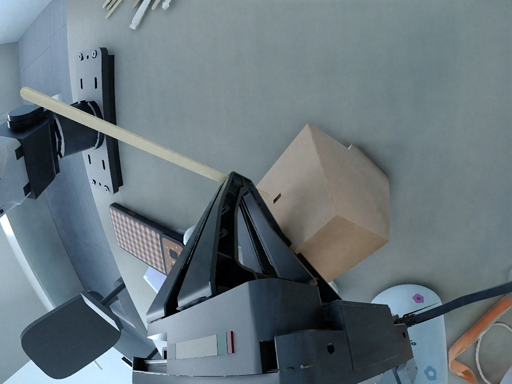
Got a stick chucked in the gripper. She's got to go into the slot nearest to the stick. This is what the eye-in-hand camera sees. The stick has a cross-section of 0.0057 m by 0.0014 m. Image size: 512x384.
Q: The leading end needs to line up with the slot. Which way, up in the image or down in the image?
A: Up
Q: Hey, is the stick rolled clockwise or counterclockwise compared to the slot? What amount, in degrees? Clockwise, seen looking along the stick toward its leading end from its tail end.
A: Hard to tell from this view: somewhere between 18 deg clockwise and 30 deg counterclockwise. I'd look again from closer, or from another side.
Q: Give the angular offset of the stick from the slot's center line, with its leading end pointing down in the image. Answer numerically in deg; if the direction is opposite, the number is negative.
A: -1
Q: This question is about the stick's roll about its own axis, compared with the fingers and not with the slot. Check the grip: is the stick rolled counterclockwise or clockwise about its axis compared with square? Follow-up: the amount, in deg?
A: Hard to tell from this view: somewhere between 40 deg clockwise and 8 deg counterclockwise. A closer look or another angle would help.
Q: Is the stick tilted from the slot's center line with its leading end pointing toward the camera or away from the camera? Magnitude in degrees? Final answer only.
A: Away, 15 deg
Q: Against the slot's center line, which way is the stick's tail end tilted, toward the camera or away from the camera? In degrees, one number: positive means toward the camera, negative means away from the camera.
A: 15
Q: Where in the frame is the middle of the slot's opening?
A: (277, 198)
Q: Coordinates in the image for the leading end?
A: (267, 197)
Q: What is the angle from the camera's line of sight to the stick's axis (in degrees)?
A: 52 deg
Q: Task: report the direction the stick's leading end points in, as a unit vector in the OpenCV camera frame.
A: [0.75, 0.33, 0.57]
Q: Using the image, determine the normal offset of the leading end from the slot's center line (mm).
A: 2 mm
